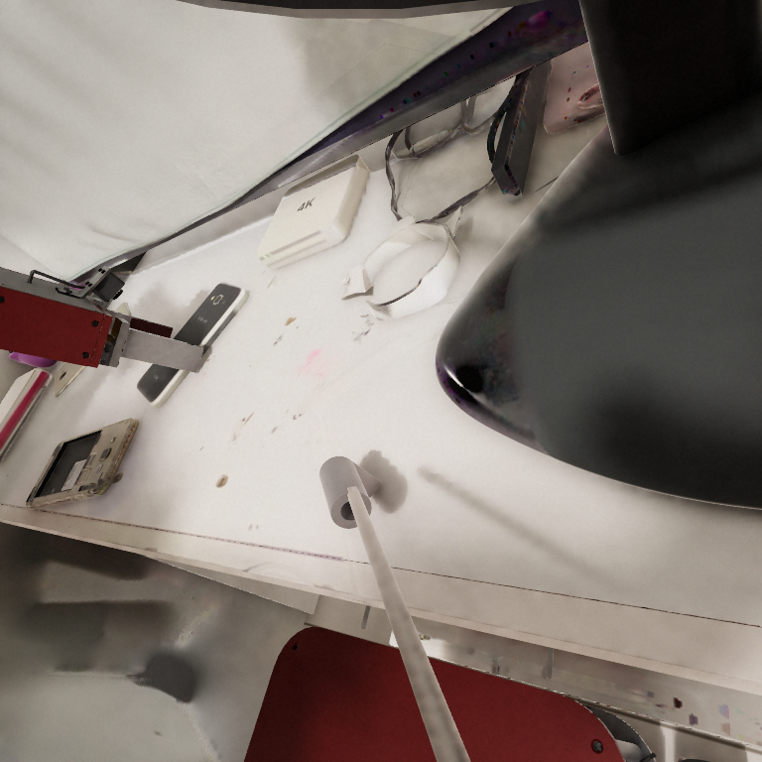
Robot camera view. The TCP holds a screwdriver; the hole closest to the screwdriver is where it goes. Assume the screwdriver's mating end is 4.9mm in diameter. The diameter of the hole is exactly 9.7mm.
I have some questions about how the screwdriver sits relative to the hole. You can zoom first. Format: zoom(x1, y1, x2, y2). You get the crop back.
zoom(250, 390, 410, 550)
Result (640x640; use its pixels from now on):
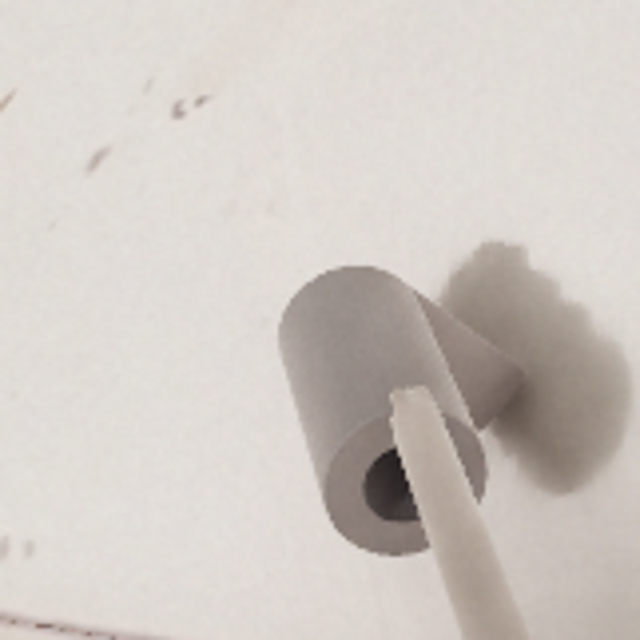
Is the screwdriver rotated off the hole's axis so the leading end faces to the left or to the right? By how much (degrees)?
Right, 1°
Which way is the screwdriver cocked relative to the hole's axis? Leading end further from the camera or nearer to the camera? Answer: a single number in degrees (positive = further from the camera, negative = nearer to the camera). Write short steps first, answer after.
If it were straight, the screwdriver would be seen about 31° from end-on
It's seen about 21° from end-on
Its rear end leans 31 - 21 = 10° nearer to the camera, so its leading end points further from the camera
So: 10
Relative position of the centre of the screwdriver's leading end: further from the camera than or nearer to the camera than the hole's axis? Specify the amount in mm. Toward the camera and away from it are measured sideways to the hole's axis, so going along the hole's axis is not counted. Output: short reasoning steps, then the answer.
Leading end at (404, 391), hole at (406, 483)
Gap along the axis ≈ 12.9 mm
Pushed straight in, it lands at (380, 331)
Its miss has a component of 150.5 px nearer to the camera
Scale that way ≈ 8.08 px/mm
Offset = 150.5 / 8.08 = 18.6 mm
So: Nearer, 18.6 mm
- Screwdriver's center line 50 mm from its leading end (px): (490, 623)
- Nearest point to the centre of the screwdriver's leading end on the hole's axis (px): (431, 550)
